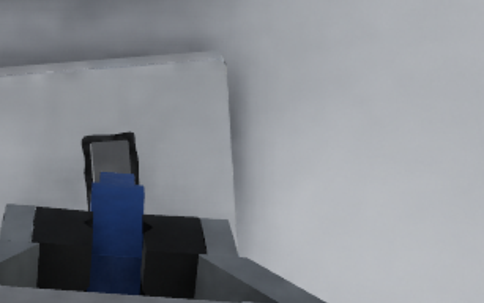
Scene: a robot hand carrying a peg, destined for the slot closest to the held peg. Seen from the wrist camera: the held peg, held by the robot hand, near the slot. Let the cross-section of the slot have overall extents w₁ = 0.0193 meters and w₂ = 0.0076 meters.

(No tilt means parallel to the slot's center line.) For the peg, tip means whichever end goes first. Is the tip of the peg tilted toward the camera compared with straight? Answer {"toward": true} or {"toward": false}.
{"toward": true}

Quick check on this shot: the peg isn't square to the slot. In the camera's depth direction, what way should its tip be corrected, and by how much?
Away from the camera, 3°

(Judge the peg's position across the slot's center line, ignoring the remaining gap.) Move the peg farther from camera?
No

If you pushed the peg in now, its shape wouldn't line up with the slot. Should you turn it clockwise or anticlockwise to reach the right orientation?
Turn it anticlockwise.
